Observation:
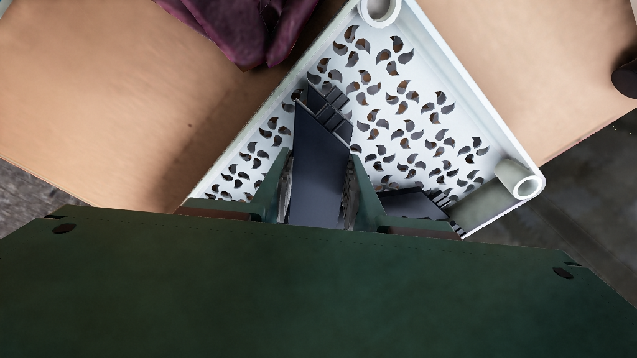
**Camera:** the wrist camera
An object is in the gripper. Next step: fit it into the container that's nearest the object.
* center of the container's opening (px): x=310, y=236
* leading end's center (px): x=309, y=249
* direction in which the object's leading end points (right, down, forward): [0.01, -0.50, 0.86]
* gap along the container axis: 0.011 m
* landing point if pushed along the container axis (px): x=310, y=237

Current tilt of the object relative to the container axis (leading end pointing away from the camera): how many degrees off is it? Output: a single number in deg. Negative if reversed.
3

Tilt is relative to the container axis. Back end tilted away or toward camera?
toward

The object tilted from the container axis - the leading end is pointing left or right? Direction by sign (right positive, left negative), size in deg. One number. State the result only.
1
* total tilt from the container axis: 3°
